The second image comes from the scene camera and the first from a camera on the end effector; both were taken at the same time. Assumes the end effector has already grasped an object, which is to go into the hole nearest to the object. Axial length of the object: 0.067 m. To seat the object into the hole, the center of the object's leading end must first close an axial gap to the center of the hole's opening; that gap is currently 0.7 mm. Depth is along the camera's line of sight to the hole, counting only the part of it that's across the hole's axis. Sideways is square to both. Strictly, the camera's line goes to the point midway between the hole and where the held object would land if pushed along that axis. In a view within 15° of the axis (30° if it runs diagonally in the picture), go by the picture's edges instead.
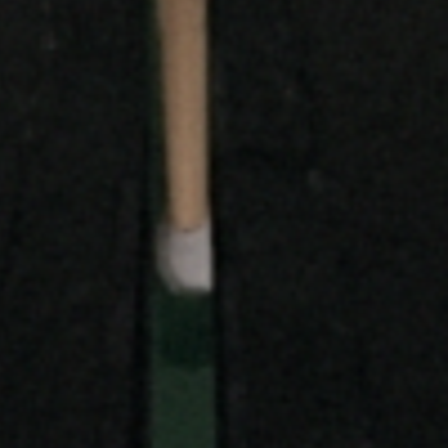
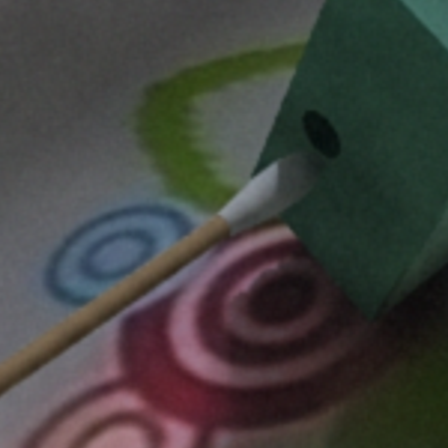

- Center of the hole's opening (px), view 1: (189, 322)
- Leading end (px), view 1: (190, 273)
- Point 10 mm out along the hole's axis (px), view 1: (191, 267)
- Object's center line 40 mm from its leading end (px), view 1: (182, 19)
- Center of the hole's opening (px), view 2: (321, 134)
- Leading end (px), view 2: (319, 158)
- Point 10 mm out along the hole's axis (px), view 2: (240, 189)
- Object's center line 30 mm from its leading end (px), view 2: (57, 341)
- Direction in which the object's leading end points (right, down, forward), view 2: [0.68, -0.39, 0.62]
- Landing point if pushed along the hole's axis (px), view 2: (325, 154)
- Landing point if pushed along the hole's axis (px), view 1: (190, 277)

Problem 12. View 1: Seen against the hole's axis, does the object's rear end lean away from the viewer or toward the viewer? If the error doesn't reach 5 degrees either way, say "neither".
neither

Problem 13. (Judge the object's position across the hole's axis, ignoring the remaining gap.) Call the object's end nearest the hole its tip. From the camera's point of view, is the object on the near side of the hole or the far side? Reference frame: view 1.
The far side.

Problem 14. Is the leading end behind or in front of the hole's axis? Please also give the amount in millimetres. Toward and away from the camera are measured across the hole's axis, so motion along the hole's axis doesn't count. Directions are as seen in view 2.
Behind, 1.6 mm

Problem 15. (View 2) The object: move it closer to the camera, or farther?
Closer

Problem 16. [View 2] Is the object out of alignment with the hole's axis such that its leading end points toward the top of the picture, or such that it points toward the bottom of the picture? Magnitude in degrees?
0 degrees
